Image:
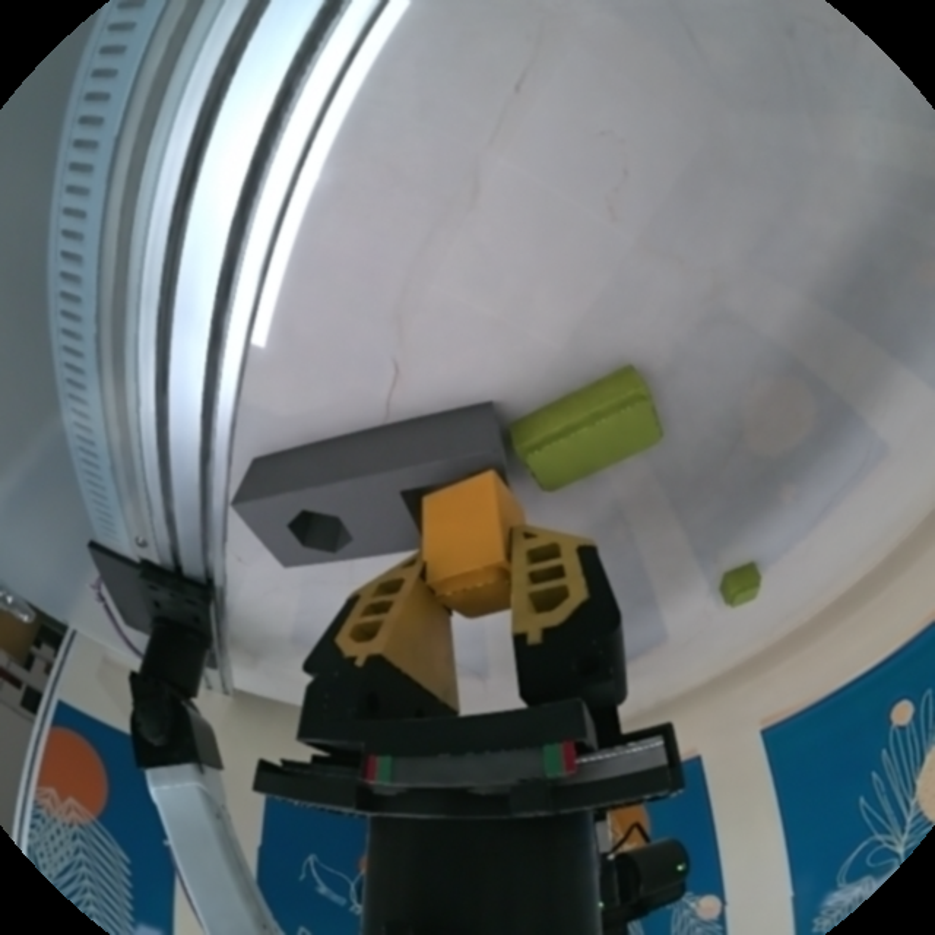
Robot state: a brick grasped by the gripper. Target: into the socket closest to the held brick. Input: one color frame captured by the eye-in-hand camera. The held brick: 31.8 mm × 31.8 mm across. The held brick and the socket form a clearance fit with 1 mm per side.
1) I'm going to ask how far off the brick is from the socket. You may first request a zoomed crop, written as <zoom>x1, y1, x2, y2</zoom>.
<zoom>360, 380, 620, 640</zoom>
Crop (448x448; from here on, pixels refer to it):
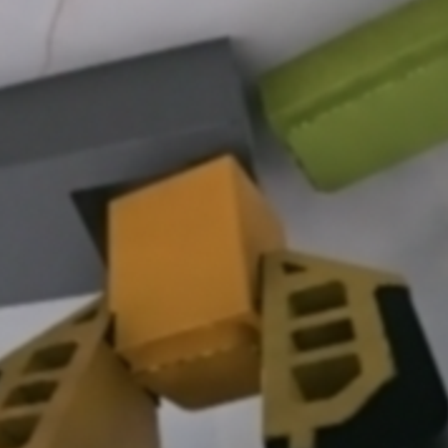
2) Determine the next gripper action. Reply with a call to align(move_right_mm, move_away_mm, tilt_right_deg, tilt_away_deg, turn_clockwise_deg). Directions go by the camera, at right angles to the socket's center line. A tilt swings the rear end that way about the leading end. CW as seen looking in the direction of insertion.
align(-11.4, 8.2, -2, -7, 15)
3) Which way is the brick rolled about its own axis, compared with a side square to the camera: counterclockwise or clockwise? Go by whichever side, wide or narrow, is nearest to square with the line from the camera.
Counterclockwise
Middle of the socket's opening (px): (153, 225)
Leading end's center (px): (199, 214)
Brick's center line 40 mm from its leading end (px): (213, 367)
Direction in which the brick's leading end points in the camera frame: [-0.07, -0.74, 0.67]
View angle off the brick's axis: 53.3°
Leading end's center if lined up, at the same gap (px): (153, 238)
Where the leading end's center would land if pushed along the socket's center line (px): (198, 201)
